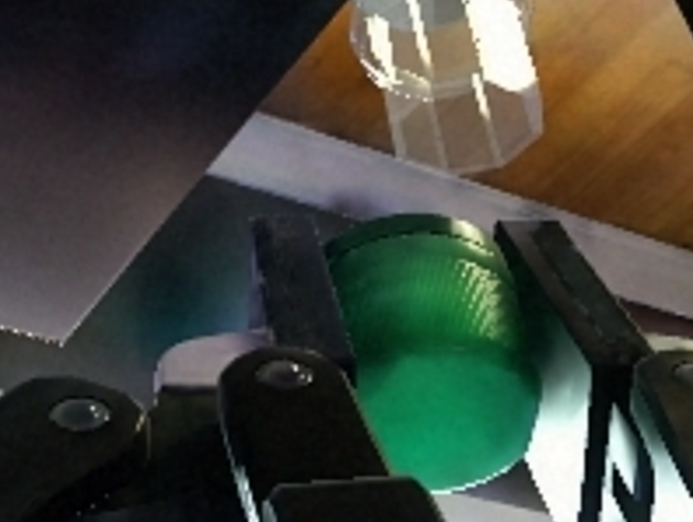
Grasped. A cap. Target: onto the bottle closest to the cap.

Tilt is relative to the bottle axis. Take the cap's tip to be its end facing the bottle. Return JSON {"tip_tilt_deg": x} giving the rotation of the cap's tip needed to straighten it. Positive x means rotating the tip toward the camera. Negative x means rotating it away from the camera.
{"tip_tilt_deg": 11}

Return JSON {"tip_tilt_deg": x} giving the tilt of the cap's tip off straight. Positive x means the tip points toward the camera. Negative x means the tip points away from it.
{"tip_tilt_deg": -11}

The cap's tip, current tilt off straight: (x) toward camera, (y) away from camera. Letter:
y

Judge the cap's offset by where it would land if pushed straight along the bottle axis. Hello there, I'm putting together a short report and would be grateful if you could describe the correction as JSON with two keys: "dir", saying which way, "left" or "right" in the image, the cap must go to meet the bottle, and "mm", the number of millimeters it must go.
{"dir": "right", "mm": 12}

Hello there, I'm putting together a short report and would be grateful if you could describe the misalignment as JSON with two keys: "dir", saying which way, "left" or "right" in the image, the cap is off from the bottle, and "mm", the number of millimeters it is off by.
{"dir": "left", "mm": 12}
